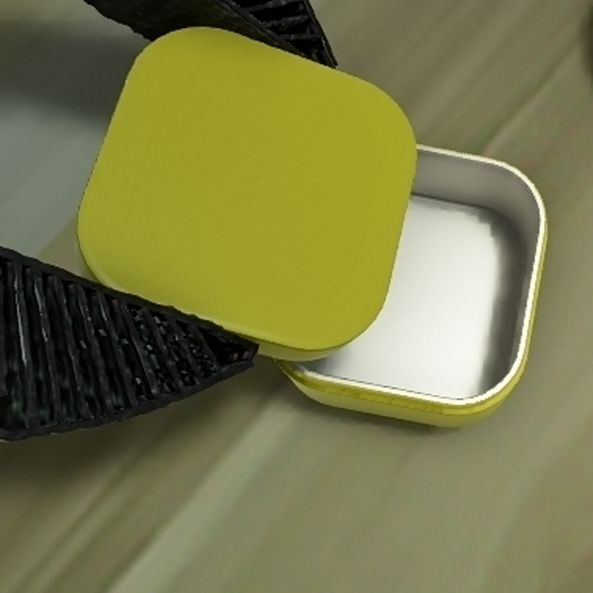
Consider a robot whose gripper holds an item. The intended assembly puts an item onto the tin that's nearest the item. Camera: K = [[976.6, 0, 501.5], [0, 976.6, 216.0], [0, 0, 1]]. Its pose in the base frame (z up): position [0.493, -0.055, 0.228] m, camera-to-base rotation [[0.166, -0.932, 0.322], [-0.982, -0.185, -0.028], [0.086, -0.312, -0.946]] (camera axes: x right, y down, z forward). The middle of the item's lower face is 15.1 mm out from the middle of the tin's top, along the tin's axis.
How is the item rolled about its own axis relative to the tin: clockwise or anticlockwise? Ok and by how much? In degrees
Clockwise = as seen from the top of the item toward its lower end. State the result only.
1° clockwise

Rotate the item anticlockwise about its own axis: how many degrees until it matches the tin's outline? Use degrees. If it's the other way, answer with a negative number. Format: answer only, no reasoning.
1

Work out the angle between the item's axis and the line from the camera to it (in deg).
22

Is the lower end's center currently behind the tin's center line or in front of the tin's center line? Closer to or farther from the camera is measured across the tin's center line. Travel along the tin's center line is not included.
Behind

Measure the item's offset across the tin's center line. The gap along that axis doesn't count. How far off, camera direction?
16 mm too far from the camera.

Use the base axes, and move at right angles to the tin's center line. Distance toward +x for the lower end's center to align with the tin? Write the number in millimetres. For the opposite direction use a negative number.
-2

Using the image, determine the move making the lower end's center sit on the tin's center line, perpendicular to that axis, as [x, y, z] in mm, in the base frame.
[-2.2, -31.1, 0.0]

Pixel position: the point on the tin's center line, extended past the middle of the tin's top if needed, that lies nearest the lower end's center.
(409, 243)

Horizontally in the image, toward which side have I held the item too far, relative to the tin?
The left.

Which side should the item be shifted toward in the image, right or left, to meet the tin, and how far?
Right, 27 mm

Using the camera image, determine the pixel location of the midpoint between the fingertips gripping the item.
(271, 220)

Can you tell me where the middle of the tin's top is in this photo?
(410, 264)

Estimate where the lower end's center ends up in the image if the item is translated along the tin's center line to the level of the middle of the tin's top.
(262, 226)

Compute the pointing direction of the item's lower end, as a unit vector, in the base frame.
[-0.08, 0.32, -0.95]

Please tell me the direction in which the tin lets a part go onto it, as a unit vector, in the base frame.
[0.00, 0.00, -1.00]

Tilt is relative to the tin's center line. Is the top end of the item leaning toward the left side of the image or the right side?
Right side

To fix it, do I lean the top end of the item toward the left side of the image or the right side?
Left side

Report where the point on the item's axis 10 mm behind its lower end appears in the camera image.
(260, 184)

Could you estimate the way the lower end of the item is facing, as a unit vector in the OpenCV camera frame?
[-0.40, 0.31, 0.86]

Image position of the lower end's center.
(250, 202)

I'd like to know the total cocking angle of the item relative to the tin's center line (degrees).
19
